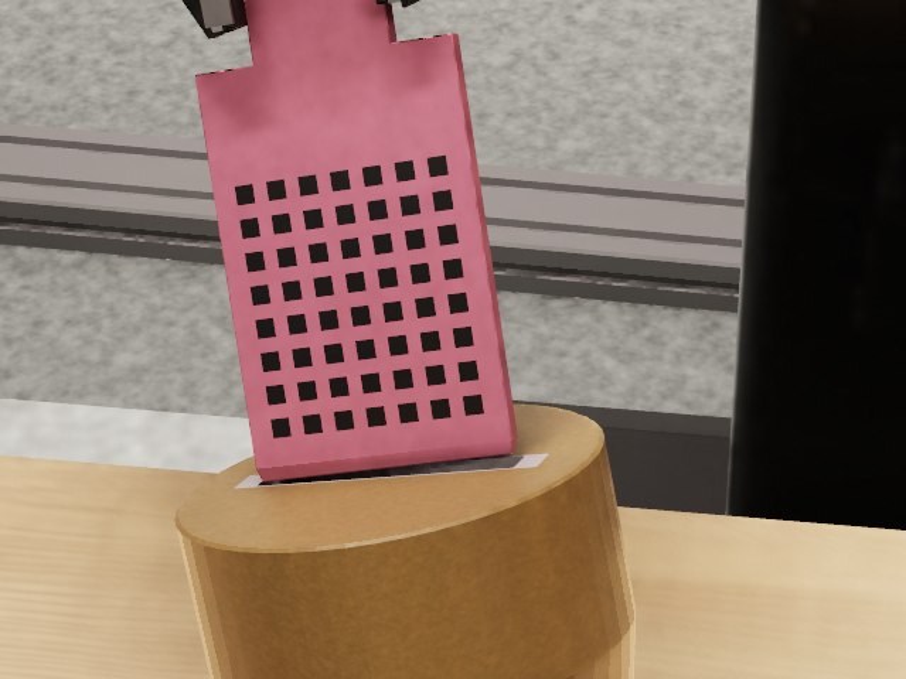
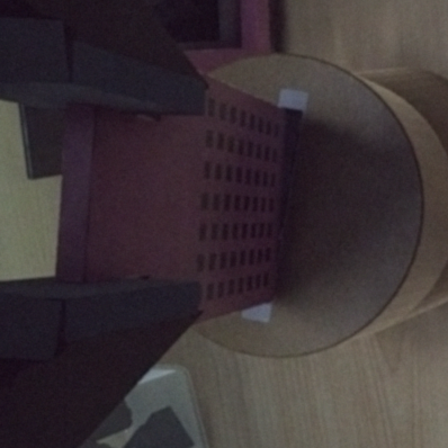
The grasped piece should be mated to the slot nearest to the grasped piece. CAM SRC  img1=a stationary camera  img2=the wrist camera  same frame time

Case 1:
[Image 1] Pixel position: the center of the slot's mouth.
[388, 471]
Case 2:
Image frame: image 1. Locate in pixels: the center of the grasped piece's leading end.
[387, 467]
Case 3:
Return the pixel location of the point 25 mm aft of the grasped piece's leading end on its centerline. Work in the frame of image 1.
[369, 348]
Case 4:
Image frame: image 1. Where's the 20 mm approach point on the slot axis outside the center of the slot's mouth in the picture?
[369, 379]
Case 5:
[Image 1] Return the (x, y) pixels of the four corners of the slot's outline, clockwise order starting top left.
[256, 486], [270, 474], [525, 456], [513, 467]
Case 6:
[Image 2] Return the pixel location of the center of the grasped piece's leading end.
[274, 205]
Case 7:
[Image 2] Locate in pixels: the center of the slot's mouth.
[274, 205]
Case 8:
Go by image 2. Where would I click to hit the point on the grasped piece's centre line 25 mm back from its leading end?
[245, 203]
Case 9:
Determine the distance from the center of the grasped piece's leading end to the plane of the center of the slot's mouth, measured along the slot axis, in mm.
1
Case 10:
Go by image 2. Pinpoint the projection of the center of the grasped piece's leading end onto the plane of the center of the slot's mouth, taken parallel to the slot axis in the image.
[275, 205]
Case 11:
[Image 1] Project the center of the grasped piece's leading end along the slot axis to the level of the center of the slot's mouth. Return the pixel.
[388, 471]
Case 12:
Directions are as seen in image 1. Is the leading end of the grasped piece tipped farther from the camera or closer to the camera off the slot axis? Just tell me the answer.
closer
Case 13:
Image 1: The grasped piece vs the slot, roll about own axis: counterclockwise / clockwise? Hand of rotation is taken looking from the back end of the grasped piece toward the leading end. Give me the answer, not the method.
counterclockwise
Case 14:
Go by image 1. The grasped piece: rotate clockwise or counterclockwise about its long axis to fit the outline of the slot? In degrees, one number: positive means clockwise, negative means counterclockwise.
+6
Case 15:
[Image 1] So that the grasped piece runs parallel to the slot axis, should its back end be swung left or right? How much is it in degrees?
3° left
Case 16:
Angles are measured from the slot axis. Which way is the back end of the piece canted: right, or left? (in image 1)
It's canted right.
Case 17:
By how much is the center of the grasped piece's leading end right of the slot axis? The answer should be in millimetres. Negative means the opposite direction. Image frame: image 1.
0
